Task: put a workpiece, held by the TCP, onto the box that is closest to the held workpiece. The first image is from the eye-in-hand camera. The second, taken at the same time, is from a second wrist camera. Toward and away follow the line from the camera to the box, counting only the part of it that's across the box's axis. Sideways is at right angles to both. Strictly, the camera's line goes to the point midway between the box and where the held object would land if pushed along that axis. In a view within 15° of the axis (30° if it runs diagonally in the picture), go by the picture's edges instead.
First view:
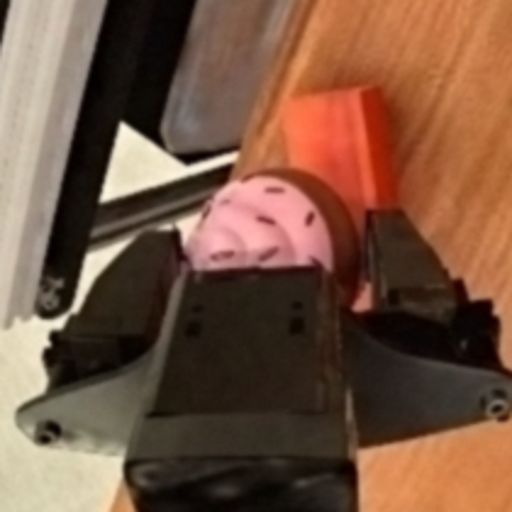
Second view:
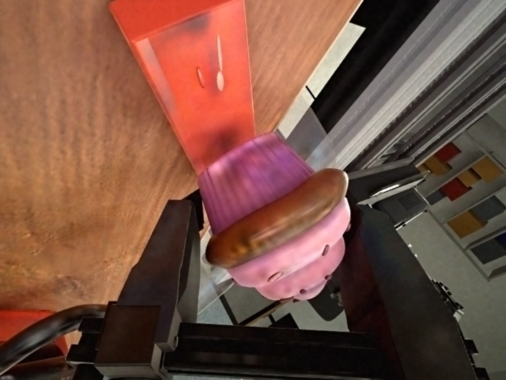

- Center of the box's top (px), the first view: (342, 247)
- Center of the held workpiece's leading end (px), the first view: (326, 266)
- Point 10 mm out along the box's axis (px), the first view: (325, 257)
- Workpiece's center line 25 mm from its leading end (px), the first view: (273, 260)
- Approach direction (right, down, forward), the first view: [0.57, -0.08, 0.82]
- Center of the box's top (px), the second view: (221, 136)
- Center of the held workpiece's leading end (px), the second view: (234, 155)
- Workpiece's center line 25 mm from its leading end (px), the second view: (273, 218)
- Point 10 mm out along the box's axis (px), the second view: (235, 156)
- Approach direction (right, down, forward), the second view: [-0.50, -0.79, 0.36]
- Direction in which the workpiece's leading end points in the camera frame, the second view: [-0.52, -0.85, 0.00]
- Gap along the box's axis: 10.7 mm
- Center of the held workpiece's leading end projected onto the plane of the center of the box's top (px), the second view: (220, 132)
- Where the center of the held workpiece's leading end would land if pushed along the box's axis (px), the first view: (344, 255)
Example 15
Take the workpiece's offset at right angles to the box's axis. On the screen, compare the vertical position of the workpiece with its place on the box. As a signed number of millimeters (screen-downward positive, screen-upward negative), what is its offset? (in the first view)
+2.3 mm
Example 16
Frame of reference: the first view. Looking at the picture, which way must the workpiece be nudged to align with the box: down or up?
Up
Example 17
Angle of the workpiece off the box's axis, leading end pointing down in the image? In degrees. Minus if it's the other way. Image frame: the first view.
20
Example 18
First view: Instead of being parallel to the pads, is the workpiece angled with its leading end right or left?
Right
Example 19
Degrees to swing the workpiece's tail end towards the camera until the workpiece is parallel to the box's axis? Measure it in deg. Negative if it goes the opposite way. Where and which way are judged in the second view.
21
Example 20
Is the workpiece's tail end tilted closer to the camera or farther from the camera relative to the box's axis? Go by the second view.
Farther
